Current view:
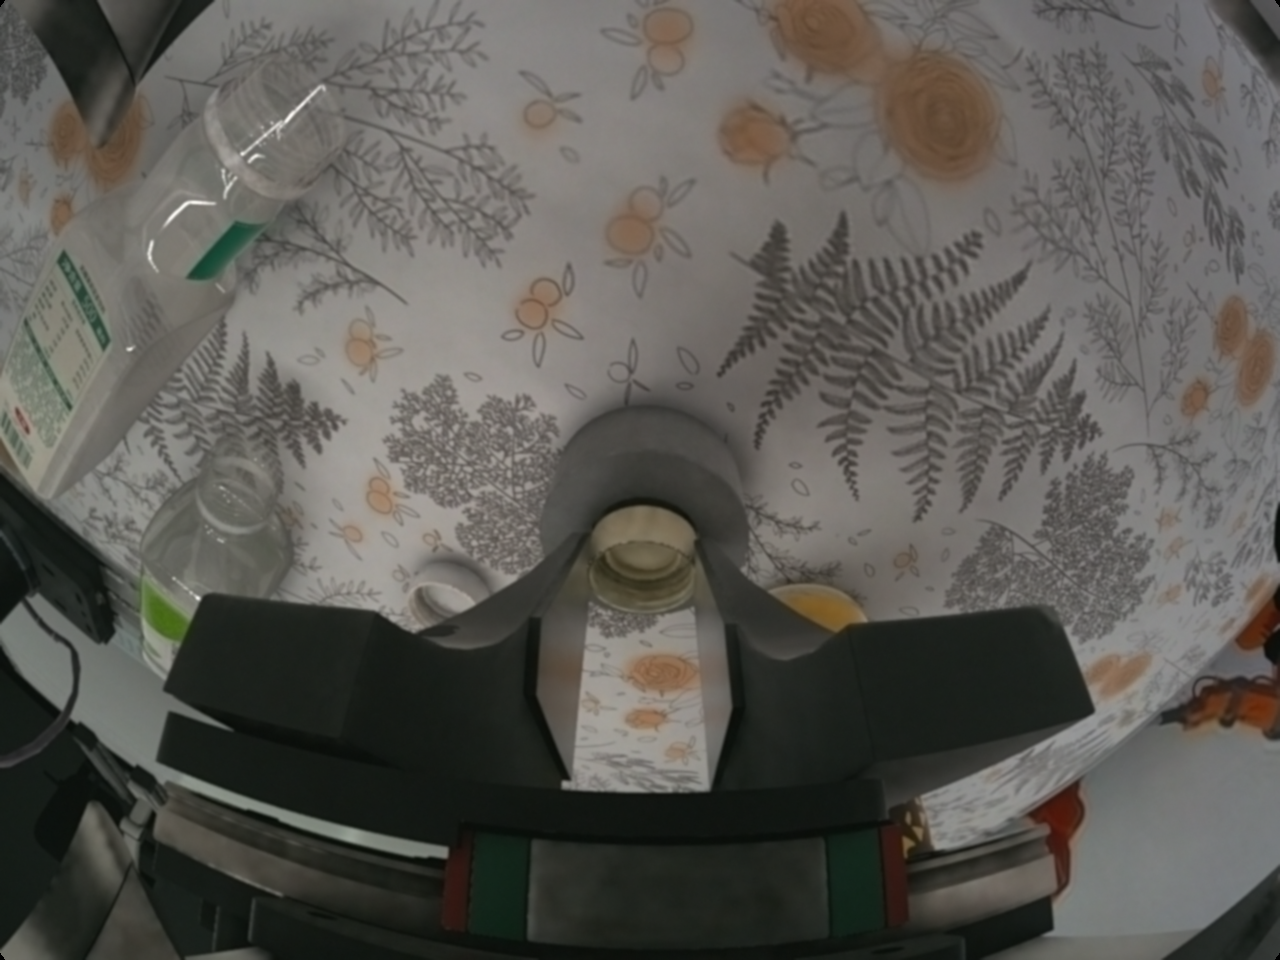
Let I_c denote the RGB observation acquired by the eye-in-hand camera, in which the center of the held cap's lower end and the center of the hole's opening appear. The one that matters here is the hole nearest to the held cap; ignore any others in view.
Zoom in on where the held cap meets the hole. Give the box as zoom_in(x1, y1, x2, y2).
zoom_in(530, 400, 740, 610)
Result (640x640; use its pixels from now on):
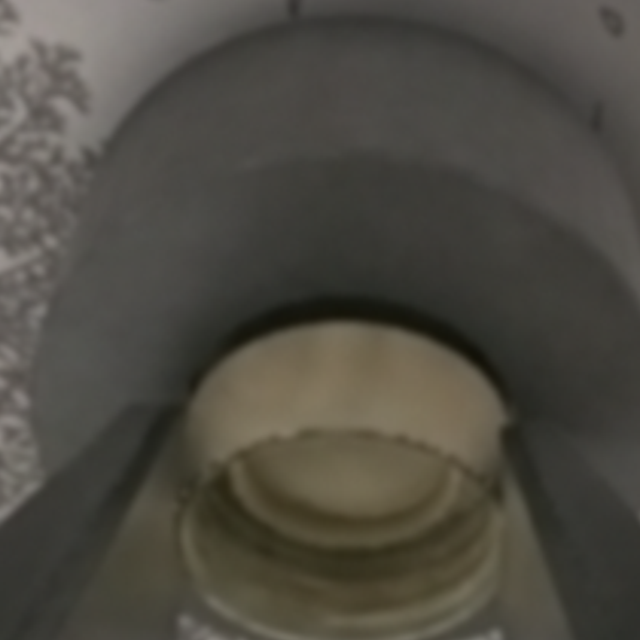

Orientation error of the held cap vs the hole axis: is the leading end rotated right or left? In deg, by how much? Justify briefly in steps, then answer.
Leading end at [347, 438]
10 mm back along its center line: [344, 520]
If it were straight, that would be at [343, 508]
The difference has a component of 1.3 px right
At about 11.22 px/mm, that's 1.3 / 11.22 = 0.1 mm
Its back end leans asin(0.1 / 10) = 1° that way, so its leading end points left
Answer: left, 1°

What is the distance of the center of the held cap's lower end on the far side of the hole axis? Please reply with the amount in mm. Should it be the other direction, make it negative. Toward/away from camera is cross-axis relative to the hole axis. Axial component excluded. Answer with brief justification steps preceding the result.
Leading end at [347, 438], hole at [347, 436]
Gap along the axis ≈ 4.2 mm
Pushed straight in, it lands at [348, 411]
Its miss has a component of 24.6 px toward the camera
Scale that way ≈ 8.18 px/mm
Offset = 24.6 / 8.18 = 3.0 mm
Answer: -3.0

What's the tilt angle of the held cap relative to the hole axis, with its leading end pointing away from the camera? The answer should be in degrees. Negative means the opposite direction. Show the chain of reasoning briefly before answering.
If it were straight, the held cap would be seen about 39° from end-on
It's seen about 47° from end-on
Its back end leans 47 - 39 = 8° away from the camera, so its leading end points toward the camera
Answer: -8

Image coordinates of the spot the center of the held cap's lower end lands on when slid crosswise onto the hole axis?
[345, 463]
